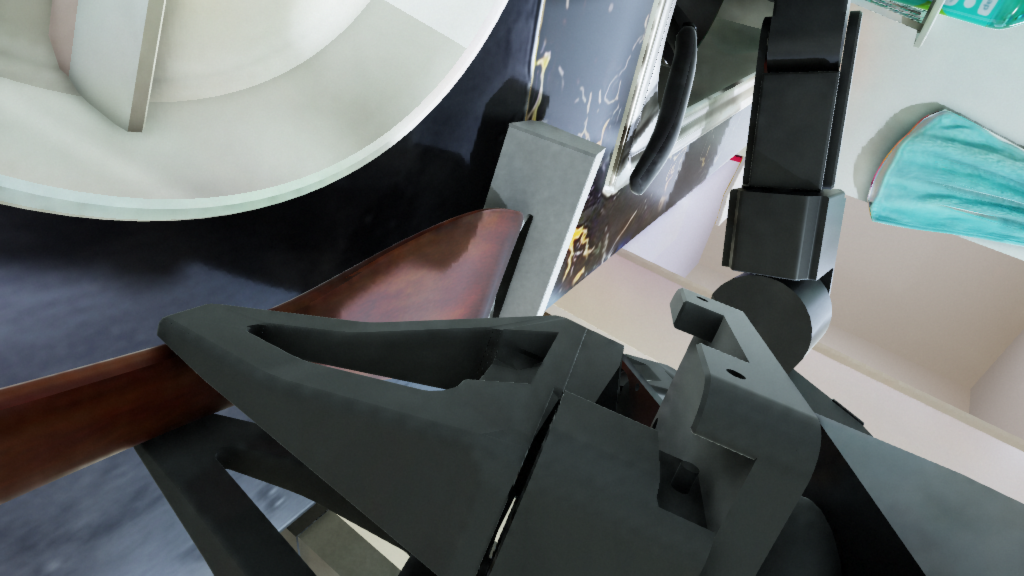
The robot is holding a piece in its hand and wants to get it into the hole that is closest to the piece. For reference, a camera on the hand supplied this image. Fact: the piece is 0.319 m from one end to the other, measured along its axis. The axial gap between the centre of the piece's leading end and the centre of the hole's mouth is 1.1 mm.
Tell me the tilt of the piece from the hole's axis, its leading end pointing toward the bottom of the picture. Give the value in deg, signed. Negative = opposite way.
9
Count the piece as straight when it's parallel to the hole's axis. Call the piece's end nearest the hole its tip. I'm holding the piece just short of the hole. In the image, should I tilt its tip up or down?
Up
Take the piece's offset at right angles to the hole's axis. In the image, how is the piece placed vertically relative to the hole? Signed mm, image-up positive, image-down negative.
+3.0 mm
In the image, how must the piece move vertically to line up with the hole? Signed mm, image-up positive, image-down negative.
-3.0 mm
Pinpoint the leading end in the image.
[501, 280]
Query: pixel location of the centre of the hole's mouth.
[500, 285]
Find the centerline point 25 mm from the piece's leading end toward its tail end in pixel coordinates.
[481, 287]
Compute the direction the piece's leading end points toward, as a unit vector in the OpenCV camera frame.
[0.33, -0.14, 0.93]
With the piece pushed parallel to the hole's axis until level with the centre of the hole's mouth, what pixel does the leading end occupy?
[501, 279]
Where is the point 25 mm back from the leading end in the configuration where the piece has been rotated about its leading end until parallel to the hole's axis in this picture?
[486, 295]
